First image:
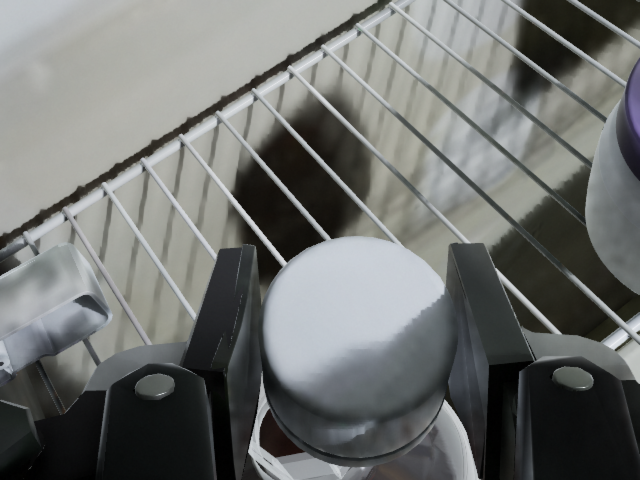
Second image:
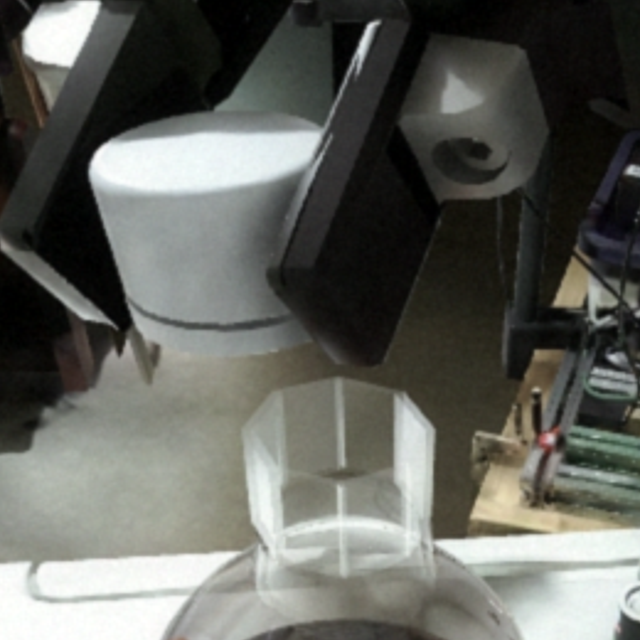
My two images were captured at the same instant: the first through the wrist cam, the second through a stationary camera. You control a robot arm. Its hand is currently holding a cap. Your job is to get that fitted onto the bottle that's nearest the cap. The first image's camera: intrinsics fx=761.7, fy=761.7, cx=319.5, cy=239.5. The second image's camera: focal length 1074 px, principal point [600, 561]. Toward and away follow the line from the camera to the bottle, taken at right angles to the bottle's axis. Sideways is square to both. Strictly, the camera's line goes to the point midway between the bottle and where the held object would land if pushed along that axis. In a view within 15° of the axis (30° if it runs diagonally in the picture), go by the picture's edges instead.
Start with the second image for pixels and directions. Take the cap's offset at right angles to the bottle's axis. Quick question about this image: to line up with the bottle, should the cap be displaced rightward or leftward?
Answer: It should be displaced rightward.

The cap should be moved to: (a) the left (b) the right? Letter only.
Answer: b

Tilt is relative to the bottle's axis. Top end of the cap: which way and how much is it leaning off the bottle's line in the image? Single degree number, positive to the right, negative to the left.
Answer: -6.2°

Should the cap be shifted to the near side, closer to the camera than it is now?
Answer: Yes

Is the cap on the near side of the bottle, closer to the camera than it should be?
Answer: No

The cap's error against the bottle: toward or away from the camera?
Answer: Away

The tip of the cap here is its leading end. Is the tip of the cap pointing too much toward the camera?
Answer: Yes

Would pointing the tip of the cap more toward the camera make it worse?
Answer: Yes
